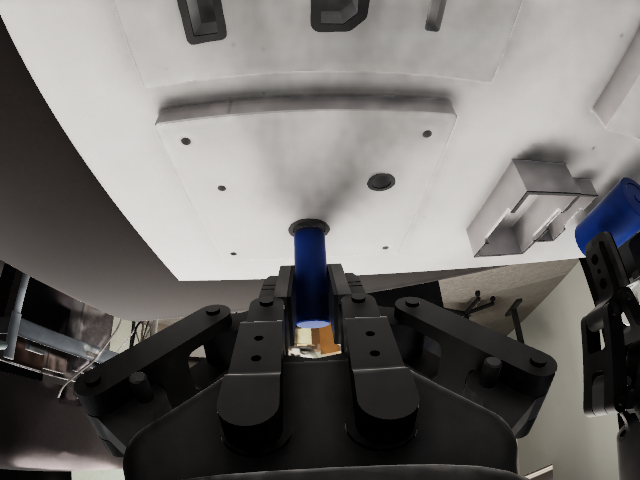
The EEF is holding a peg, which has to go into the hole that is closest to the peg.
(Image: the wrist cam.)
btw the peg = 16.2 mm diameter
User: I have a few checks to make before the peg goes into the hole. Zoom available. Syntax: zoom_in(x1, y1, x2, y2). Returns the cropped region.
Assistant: zoom_in(240, 180, 390, 330)
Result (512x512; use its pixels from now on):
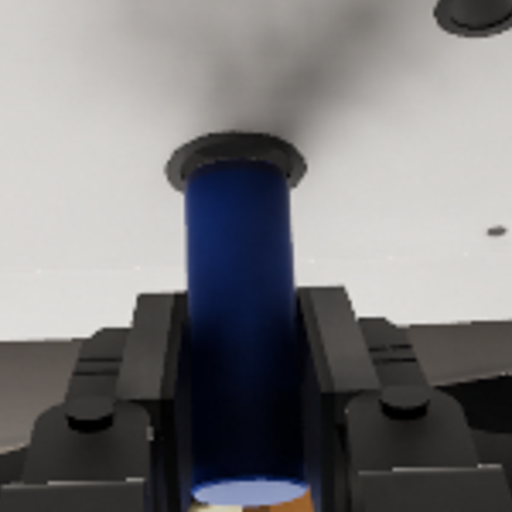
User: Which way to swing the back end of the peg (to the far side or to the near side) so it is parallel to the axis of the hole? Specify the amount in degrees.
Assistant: 2° to the near side
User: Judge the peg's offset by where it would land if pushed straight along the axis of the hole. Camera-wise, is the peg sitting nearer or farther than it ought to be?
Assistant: farther
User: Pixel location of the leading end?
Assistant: (236, 182)
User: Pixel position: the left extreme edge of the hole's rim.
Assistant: (179, 173)
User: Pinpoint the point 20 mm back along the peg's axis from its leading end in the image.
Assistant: (241, 301)
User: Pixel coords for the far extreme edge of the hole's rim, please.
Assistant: (237, 199)
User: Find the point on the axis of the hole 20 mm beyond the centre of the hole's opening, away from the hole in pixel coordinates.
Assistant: (241, 289)
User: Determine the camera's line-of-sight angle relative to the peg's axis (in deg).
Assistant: 61
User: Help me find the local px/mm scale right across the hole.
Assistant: 6.6
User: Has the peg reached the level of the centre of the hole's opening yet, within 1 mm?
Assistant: Yes
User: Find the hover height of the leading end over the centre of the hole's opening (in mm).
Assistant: 0.4
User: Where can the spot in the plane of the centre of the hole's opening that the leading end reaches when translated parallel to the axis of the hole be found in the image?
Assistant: (236, 180)
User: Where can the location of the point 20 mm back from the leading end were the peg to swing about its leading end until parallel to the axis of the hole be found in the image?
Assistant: (241, 299)
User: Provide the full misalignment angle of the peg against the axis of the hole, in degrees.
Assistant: 2
